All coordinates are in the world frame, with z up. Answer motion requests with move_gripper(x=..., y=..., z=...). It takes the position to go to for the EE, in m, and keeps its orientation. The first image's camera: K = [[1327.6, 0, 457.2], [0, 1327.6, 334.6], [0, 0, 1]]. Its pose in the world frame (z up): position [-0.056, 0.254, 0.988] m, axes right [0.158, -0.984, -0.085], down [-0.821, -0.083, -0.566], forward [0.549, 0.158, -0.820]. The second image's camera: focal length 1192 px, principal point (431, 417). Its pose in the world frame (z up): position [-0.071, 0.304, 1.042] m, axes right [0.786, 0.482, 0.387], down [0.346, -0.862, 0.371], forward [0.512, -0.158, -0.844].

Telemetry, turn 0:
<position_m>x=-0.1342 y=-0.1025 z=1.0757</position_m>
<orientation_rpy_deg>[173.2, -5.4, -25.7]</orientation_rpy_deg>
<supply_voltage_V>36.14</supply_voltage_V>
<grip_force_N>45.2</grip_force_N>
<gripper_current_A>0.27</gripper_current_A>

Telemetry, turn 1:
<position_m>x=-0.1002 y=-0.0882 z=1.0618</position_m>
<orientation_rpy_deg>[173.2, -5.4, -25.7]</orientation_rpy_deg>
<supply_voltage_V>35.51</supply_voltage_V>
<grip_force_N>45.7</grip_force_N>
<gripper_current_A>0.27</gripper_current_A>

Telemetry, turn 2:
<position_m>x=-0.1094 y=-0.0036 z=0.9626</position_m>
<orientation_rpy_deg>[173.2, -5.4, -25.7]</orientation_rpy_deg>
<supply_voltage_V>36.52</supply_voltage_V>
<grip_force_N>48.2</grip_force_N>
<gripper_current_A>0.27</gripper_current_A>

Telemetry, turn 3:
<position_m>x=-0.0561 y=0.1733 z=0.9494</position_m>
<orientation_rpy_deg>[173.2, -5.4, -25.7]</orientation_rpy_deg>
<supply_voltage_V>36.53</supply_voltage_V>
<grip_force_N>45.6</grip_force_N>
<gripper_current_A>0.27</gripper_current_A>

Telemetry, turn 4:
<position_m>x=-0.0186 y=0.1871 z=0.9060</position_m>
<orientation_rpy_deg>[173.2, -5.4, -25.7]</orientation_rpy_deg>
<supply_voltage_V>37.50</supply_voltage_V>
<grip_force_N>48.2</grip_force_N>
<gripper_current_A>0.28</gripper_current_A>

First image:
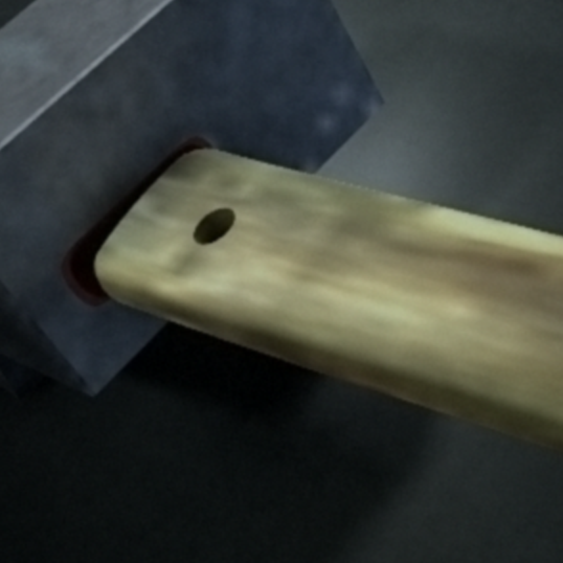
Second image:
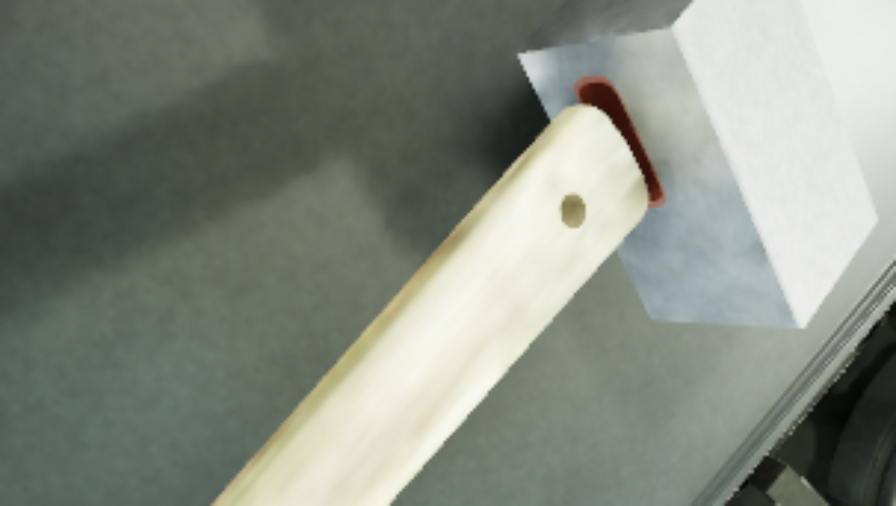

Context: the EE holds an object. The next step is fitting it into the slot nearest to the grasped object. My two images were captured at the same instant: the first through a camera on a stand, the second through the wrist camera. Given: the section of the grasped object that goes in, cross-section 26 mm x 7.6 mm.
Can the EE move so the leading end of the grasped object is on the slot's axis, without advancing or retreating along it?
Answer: move_gripper(x=-0.0179, y=0.1859, z=0.9042)
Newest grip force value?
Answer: 48.2 N
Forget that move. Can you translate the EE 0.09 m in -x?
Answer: move_gripper(x=-0.1086, y=0.1871, z=0.9060)
